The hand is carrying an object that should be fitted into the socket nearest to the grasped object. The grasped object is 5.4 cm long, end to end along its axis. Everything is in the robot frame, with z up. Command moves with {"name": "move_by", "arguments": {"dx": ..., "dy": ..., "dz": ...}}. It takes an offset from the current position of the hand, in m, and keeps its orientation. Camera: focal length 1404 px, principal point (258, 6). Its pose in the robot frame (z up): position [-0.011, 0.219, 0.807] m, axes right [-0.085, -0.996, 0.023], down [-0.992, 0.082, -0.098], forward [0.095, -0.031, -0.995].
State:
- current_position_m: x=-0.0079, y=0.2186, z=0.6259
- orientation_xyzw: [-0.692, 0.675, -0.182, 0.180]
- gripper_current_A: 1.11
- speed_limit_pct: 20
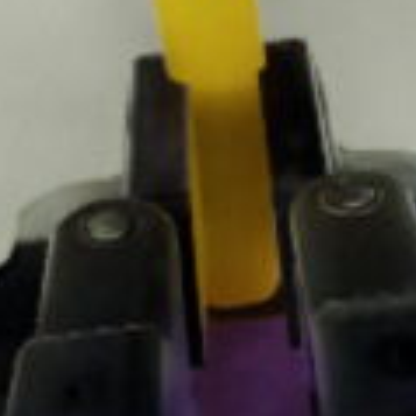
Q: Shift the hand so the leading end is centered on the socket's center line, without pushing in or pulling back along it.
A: {"name": "move_by", "arguments": {"dx": 0.0022, "dy": -0.0016, "dz": -0.0038}}
